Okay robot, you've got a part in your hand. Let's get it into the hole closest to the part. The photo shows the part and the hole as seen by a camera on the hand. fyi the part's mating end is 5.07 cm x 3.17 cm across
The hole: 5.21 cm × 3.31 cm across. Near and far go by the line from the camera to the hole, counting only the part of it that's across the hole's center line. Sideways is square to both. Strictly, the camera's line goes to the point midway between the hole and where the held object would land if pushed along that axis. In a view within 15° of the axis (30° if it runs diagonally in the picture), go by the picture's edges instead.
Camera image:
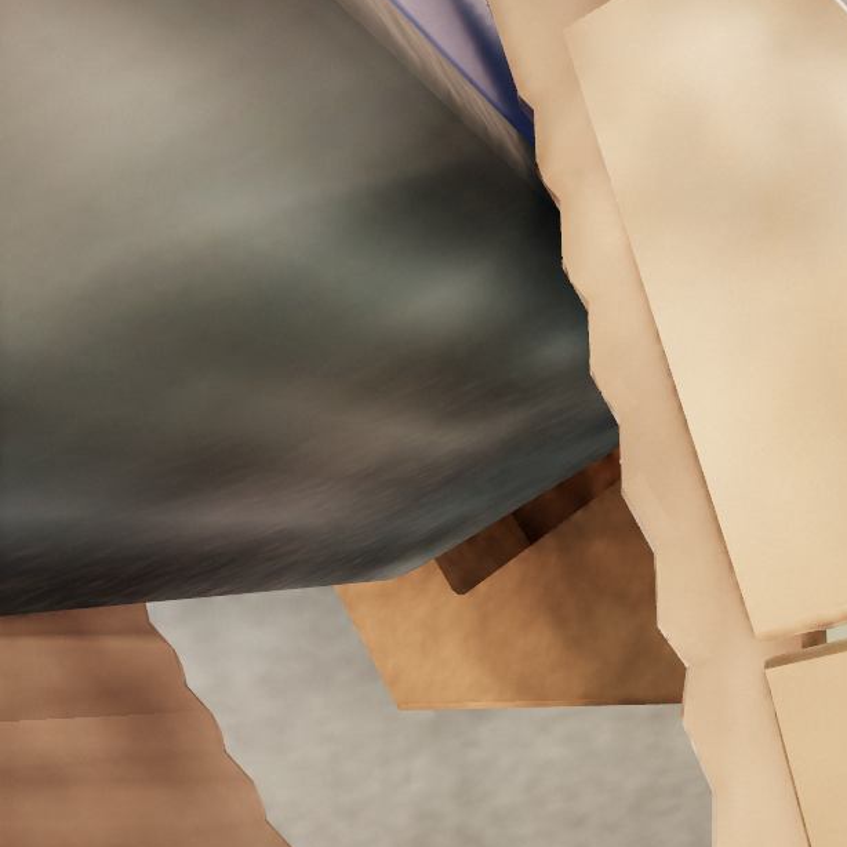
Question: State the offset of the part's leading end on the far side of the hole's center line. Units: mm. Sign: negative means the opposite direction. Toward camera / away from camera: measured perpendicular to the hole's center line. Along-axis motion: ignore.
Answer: 1.6
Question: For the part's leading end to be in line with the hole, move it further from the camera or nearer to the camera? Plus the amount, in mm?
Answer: 1.6 mm nearer
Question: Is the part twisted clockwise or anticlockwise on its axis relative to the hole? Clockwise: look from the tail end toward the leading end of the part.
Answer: Clockwise
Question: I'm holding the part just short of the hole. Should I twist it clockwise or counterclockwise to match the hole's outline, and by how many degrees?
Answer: Counterclockwise, 6 degrees.
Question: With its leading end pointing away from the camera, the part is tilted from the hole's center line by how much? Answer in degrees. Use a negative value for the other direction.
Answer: 3
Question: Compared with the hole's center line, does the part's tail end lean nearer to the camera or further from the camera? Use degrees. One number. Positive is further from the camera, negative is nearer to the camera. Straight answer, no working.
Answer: -3
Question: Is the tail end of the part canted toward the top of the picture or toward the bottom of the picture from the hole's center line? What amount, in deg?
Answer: 1° down
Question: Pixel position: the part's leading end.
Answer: [508, 370]
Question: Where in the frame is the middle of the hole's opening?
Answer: [546, 380]
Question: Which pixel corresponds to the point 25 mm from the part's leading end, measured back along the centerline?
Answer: [422, 336]
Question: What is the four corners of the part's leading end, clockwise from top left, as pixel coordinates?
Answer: [308, 364], [609, 161], [741, 377], [408, 577]
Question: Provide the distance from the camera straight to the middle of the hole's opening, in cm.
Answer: 14.1 cm
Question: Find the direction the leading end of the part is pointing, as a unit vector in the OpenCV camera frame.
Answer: [0.34, 0.14, 0.93]
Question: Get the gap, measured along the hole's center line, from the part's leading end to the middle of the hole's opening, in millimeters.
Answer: 8.5
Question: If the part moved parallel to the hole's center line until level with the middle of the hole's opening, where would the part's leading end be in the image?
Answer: [534, 381]
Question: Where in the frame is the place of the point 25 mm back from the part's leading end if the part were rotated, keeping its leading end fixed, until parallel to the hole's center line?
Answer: [413, 326]
